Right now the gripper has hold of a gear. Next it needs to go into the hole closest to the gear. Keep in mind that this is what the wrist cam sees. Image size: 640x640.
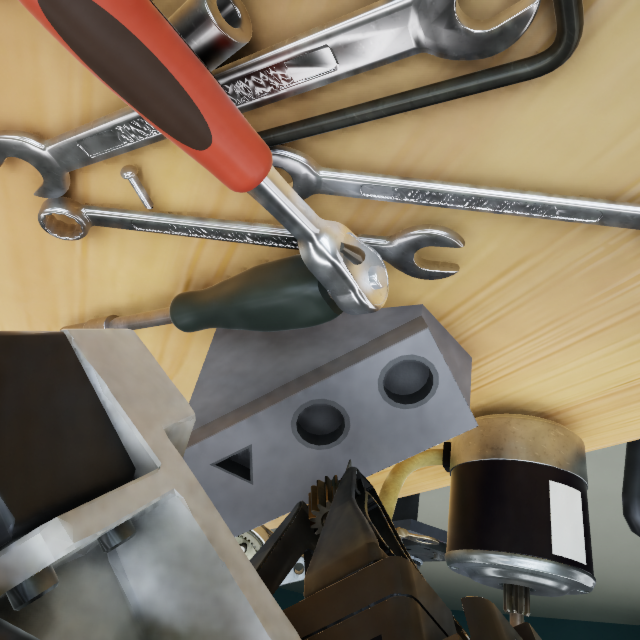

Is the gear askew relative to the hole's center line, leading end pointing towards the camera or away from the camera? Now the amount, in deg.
1 degree towards

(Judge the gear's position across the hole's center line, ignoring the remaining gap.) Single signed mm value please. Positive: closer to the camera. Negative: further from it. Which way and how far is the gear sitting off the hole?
-12.0

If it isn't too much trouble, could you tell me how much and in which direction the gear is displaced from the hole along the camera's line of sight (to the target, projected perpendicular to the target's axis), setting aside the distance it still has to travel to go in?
12.0 mm away from the camera

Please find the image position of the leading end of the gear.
[333, 494]

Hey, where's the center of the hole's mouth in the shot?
[320, 424]

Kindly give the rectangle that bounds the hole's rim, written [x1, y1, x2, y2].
[296, 403, 344, 445]

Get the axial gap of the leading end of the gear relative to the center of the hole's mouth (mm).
28.5

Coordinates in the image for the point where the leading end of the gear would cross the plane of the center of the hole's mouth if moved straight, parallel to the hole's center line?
[330, 448]

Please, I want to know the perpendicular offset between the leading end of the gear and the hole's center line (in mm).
12.6
